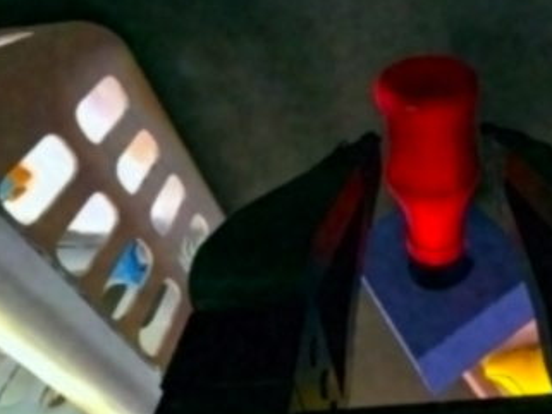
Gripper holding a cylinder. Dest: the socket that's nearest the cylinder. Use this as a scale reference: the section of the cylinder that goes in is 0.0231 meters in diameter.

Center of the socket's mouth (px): (440, 260)
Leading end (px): (436, 243)
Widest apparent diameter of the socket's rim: 69 px
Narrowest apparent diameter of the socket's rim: 54 px
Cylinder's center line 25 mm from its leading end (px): (433, 197)
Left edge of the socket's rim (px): (408, 272)
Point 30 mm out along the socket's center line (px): (421, 210)
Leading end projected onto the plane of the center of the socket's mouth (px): (441, 257)
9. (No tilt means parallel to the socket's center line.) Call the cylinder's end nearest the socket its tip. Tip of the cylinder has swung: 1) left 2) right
1
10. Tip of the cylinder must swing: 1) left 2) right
2
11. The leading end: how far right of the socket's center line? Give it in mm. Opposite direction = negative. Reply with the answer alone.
0.7
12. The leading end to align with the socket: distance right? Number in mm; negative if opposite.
-0.7
